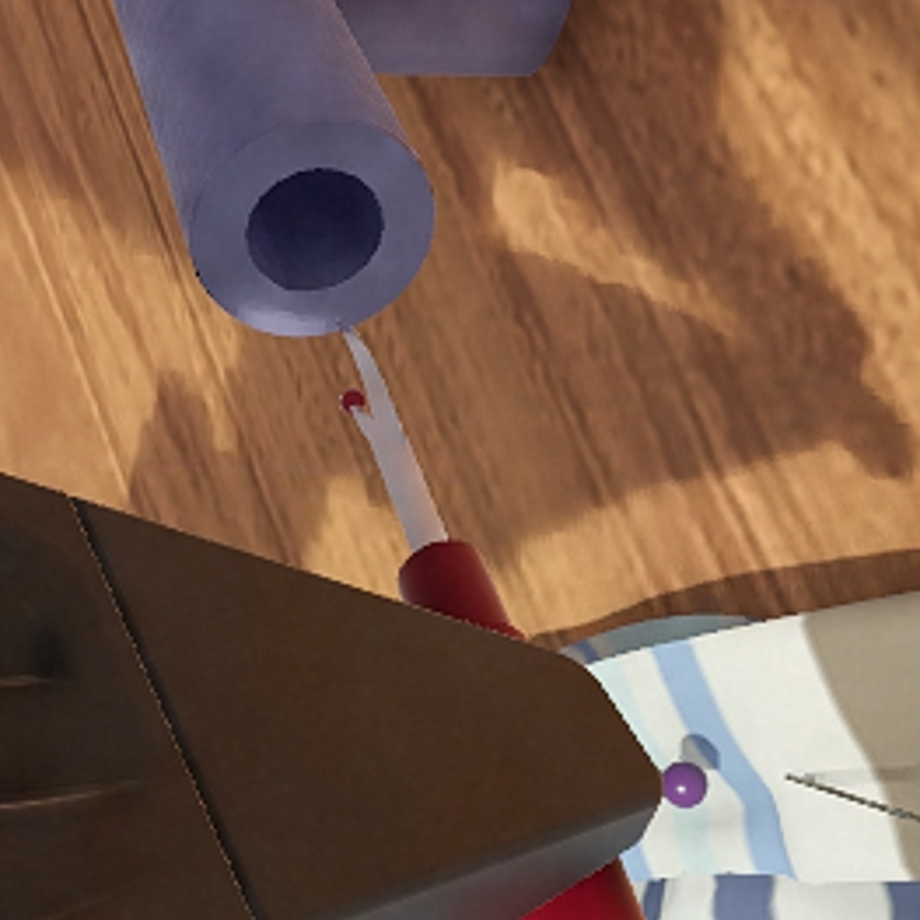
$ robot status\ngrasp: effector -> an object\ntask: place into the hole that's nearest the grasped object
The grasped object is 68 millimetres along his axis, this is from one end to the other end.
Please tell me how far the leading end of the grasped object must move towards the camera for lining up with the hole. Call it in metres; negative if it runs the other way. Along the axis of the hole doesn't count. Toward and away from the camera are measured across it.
-0.0009
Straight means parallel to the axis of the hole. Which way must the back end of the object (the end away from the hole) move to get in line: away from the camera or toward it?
Toward it
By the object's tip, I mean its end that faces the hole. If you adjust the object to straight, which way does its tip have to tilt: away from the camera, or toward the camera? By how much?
Away from the camera, 4 degrees
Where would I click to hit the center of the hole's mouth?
(314, 231)
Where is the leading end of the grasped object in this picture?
(342, 317)
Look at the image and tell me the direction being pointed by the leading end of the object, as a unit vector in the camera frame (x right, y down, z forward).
[-0.21, -0.56, 0.80]
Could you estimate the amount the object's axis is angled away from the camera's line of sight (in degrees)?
39 degrees
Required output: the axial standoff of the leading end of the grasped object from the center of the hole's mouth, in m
0.0144 m
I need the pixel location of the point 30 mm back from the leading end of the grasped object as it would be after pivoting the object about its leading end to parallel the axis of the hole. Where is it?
(442, 561)
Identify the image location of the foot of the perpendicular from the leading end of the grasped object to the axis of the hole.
(353, 322)
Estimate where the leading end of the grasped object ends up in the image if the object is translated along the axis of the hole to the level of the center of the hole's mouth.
(304, 226)
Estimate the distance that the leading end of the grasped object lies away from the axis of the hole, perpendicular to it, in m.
0.0011 m
